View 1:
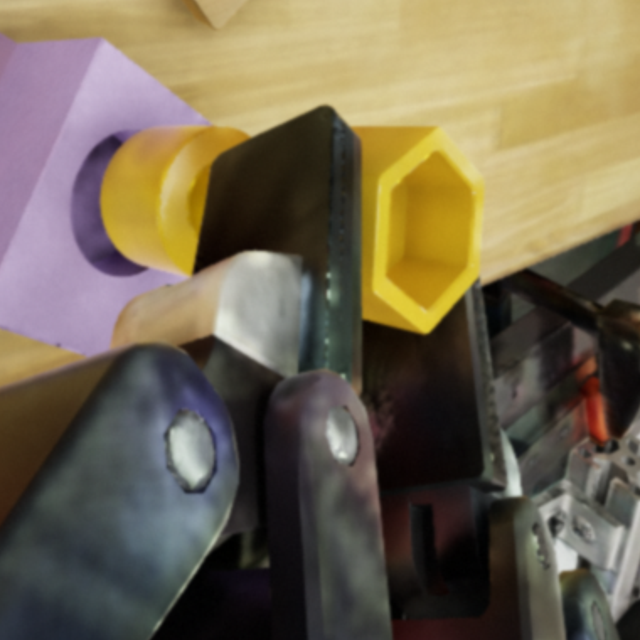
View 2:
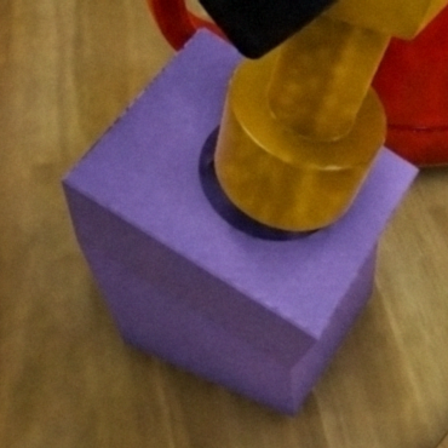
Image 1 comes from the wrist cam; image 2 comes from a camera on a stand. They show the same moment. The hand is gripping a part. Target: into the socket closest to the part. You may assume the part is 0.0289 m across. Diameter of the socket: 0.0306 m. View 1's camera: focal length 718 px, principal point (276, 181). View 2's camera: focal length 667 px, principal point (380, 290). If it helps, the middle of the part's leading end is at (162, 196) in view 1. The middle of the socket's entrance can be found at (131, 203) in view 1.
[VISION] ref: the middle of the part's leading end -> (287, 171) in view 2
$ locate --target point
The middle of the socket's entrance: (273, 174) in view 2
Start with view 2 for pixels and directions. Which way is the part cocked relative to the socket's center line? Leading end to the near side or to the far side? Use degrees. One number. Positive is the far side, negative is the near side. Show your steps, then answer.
If it were straight, the part would be seen about 30° from end-on
It's seen about 39° from end-on
Its rear end leans 39 - 30 = 9° to the far side, so its leading end points to the near side
Answer: -9
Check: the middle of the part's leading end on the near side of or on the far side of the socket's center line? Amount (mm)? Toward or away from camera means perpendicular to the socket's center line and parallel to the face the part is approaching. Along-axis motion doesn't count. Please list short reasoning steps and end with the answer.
View 2: leading end at (287, 171), socket at (273, 174)
View 1: leading end at (162, 196), socket at (131, 203)
Let g be the gap along the axis, d the offset away from view 2's camera, and s the offset to the right in view 2
s ≈ 2.4 mm
In view 2 it looks 1.4 mm out along the axis: 0.49 g + 0.87 d - 0.01 s = 1.4
In view 1 it looks 5.8 mm out along the axis: 0.66 g - 0.75 d + 0.05 s = 5.8
Solving: g = 6.4 mm, d = -2.0 mm
Answer: 2.0 mm to the near side
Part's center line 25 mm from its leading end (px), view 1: (240, 207)
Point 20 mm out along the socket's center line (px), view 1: (201, 213)
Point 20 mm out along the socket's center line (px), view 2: (291, 123)
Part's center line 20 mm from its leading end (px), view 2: (311, 103)
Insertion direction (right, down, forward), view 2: [-0.31, 0.31, 0.90]
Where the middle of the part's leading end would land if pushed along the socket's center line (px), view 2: (281, 186)
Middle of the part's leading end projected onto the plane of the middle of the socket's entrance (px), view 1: (141, 193)
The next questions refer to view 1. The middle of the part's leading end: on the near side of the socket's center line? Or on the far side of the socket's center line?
Far side
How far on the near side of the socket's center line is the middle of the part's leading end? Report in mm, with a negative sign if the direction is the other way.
-2.1
